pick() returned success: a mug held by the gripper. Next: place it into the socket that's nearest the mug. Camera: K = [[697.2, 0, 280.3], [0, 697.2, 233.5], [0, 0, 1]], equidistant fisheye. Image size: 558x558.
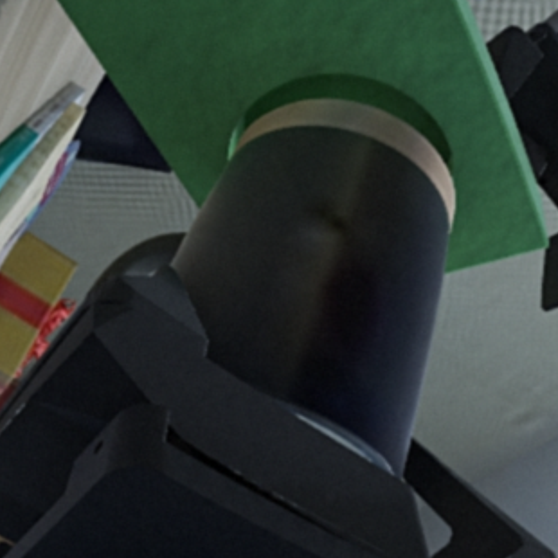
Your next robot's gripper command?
Tilt the mug's rear end 5 degrees right and 8 degrees closer to the camera, pivoting on its leading end. Move the mug 2.2 mm left and 2.9 mm farther from the camera. Then slide it straight in.
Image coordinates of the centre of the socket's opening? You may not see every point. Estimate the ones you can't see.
(339, 174)
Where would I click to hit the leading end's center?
(343, 185)
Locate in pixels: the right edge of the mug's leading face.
(449, 215)
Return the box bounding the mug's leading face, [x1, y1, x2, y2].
[238, 96, 453, 258]
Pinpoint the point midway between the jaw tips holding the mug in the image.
(268, 360)
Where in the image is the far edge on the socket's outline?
(321, 257)
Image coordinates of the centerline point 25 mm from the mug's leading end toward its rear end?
(325, 237)
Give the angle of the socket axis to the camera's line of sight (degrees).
36
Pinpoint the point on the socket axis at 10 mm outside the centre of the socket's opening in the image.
(335, 190)
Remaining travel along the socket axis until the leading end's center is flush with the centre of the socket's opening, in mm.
10.0 mm
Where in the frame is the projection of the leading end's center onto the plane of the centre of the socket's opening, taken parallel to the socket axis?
(346, 169)
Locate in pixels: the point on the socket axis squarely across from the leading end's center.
(335, 190)
